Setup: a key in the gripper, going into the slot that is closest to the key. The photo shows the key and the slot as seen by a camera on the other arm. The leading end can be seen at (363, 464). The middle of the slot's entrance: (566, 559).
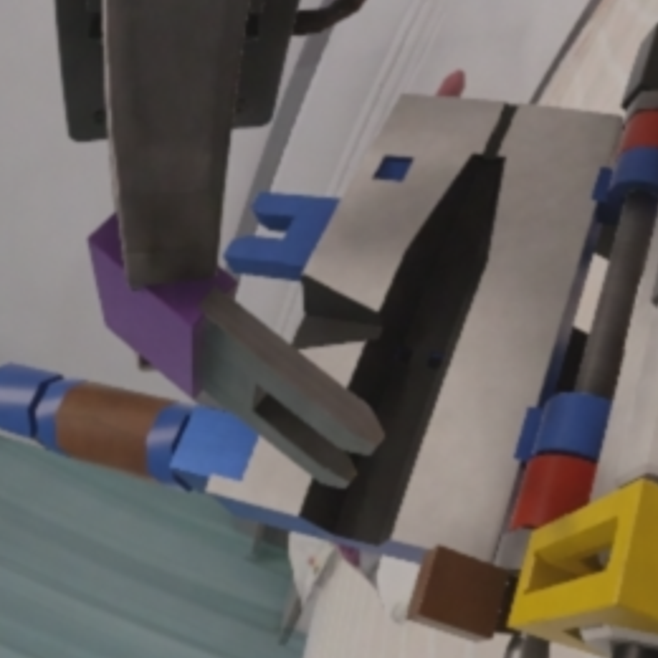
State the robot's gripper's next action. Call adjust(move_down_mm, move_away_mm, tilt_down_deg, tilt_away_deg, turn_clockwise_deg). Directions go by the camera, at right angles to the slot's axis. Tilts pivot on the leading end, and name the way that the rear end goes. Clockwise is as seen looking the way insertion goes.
adjust(1.9, -6.3, 15, -4, 0)
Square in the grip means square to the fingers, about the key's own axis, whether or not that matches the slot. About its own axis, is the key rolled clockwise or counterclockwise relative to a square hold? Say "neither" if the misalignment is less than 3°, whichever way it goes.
neither
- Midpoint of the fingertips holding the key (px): (172, 320)
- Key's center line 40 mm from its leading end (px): (129, 276)
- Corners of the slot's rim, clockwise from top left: (534, 551), (619, 516), (607, 568), (523, 594)
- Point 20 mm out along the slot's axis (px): (419, 503)
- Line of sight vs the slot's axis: 69°
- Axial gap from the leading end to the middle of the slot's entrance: 27 mm
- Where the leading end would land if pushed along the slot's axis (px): (555, 539)
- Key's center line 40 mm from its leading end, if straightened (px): (79, 345)
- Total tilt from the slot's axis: 16°
